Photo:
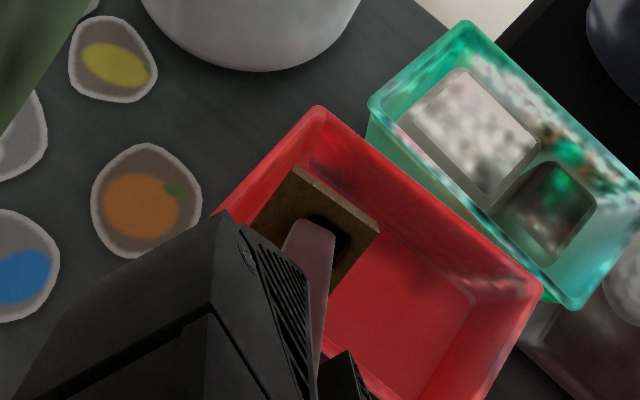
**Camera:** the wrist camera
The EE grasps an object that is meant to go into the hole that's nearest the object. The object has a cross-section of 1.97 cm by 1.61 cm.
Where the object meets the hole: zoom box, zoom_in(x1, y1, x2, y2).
zoom_in(230, 190, 390, 350)
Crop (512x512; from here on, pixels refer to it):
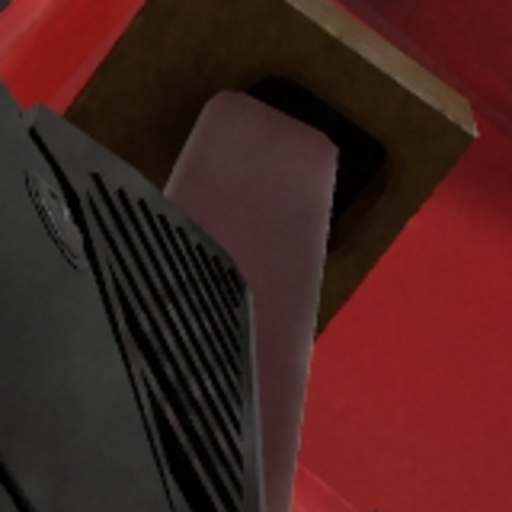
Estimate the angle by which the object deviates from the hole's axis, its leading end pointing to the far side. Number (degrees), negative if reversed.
0
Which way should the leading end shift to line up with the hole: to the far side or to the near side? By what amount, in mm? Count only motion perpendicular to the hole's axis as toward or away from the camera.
0 mm
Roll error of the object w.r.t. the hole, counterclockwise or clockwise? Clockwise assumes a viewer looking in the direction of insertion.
counterclockwise
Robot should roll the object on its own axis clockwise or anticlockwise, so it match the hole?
clockwise
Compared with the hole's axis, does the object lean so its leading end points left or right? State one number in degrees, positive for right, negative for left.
2
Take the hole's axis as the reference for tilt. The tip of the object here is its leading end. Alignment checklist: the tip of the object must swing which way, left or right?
left
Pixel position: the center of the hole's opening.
(295,168)
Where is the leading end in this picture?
(257,163)
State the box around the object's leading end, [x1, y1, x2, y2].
[178, 91, 337, 233]
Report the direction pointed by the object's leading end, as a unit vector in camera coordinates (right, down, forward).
[0.07, -0.22, 0.97]
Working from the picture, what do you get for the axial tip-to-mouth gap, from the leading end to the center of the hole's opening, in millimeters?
0
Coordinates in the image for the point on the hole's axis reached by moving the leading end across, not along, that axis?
(295,169)
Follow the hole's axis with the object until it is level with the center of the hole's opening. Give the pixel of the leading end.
(257,162)
